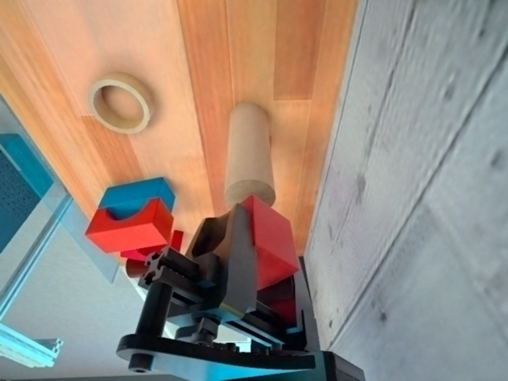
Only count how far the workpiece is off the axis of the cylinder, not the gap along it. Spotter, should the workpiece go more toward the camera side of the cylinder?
Yes
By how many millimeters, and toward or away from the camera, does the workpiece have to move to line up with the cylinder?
3 mm toward the camera.
